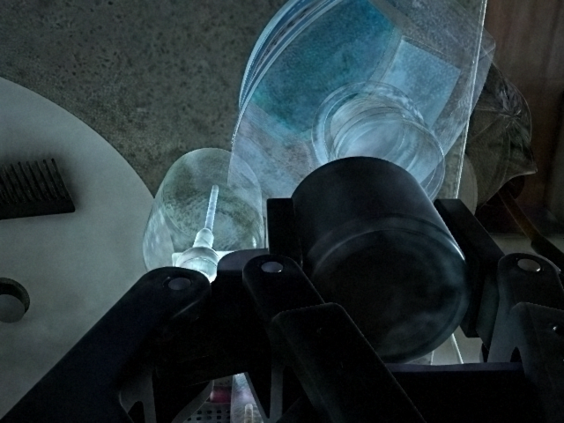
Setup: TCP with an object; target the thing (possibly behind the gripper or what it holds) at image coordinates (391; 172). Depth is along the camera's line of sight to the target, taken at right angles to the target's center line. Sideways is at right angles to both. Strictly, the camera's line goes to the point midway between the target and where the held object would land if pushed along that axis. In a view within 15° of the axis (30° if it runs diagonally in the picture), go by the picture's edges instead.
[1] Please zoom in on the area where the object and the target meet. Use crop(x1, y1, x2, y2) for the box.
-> crop(210, 30, 520, 340)
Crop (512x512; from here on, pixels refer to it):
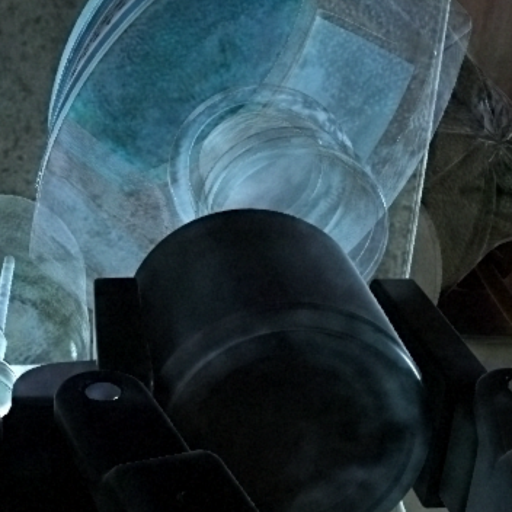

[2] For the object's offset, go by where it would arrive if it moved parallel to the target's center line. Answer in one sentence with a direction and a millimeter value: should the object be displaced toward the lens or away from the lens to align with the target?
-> It should be displaced 2 mm toward the lens.

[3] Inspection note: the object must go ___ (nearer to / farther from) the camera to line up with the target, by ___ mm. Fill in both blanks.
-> Nearer to, 2 mm

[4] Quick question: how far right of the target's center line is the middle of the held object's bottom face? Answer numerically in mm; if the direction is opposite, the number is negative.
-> -16

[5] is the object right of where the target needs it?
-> no
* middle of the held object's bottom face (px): (243, 319)
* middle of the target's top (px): (299, 235)
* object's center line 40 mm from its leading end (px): (288, 434)
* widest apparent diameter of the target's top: 184 px
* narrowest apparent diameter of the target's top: 165 px
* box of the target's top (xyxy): [209, 147, 389, 318]
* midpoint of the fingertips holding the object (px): (246, 324)
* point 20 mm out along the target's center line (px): (323, 273)
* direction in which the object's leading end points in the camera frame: [-0.04, -0.38, 0.92]
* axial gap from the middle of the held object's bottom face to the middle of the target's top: 19 mm
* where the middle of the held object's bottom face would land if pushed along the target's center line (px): (228, 280)
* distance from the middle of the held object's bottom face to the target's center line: 16 mm
